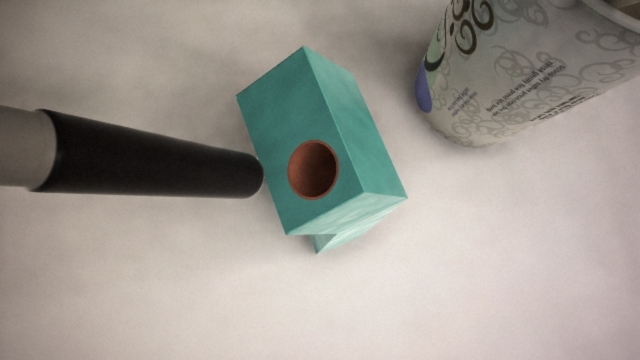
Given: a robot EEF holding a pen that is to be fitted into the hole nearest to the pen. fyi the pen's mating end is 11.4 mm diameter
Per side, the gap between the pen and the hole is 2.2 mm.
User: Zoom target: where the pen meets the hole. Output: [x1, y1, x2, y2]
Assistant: [100, 0, 430, 330]
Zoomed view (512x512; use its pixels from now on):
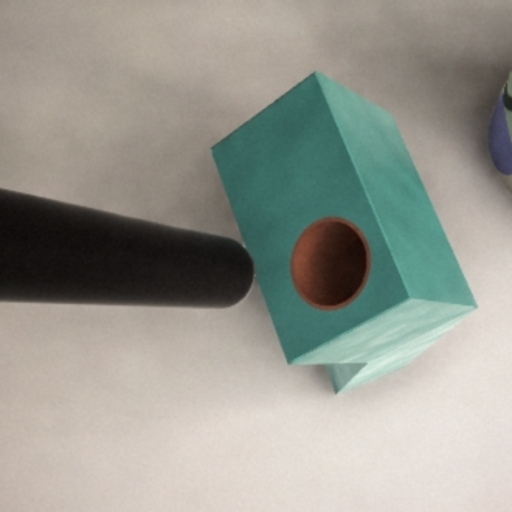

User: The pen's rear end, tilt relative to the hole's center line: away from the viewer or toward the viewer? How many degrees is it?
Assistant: toward, 1 deg
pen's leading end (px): [234, 274]
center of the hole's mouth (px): [329, 263]
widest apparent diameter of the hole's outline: 85 px
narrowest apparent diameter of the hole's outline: 72 px
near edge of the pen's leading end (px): [259, 279]
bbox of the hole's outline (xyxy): [294, 221, 366, 305]
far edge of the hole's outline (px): [294, 258]
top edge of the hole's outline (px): [336, 221]
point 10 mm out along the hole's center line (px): [299, 258]
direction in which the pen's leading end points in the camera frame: [0.50, 0.07, 0.86]
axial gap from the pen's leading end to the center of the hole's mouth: 28 mm
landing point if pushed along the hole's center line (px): [330, 287]
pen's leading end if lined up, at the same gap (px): [233, 246]
